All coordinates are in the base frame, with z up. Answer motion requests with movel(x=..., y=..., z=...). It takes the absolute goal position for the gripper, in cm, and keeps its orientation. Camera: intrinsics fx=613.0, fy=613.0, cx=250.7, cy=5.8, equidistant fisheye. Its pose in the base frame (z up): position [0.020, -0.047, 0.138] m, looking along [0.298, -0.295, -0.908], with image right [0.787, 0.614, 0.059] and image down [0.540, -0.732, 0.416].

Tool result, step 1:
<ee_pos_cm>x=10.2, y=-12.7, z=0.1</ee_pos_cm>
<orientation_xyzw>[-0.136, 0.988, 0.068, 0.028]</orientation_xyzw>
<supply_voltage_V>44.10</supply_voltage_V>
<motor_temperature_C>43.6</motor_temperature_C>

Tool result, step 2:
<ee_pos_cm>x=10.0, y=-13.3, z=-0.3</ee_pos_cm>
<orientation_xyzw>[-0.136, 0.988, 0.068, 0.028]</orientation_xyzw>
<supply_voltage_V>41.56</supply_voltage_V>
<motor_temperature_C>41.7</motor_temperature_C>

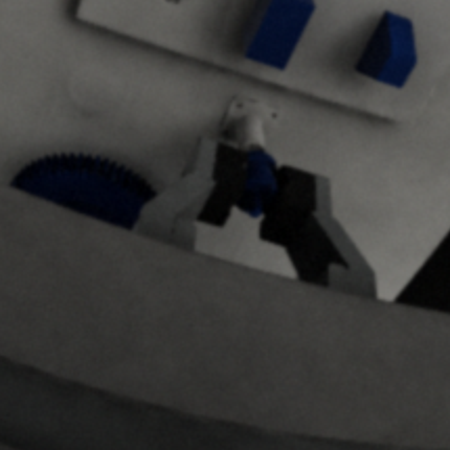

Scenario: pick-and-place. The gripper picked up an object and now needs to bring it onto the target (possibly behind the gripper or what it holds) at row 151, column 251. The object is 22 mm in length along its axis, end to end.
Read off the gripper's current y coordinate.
-13.3

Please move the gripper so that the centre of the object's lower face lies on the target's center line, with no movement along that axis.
movel(x=10.1, y=-13.5, z=-0.3)

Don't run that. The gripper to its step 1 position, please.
movel(x=10.2, y=-12.7, z=0.1)
